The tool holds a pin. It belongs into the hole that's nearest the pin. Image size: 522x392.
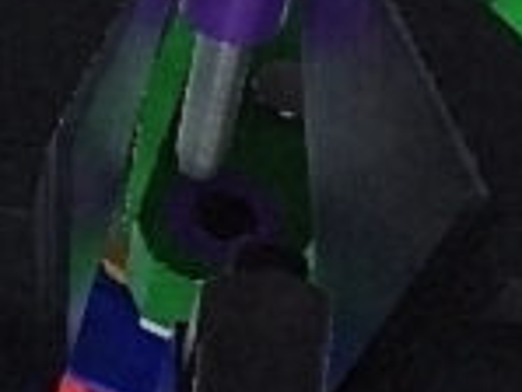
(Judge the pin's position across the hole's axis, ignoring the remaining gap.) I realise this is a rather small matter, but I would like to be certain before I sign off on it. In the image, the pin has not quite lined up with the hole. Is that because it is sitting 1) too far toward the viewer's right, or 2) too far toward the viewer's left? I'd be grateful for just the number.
2
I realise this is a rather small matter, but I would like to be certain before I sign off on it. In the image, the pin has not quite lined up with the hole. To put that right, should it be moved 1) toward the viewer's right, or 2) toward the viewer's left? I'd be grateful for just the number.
1
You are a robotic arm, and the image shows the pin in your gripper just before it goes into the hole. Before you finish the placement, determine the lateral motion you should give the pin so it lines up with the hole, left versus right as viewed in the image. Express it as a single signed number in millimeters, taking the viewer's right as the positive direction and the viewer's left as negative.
+5.7 mm
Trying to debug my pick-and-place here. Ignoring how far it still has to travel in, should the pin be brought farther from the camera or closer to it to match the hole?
Closer
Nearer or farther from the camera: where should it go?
nearer
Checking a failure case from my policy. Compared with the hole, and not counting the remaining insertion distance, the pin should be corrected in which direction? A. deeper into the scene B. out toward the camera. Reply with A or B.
B
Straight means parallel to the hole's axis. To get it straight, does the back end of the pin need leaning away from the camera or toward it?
Toward the camera
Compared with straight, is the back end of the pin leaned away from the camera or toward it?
Away from the camera
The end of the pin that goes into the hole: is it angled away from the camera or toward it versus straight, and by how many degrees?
Toward the camera, 5°
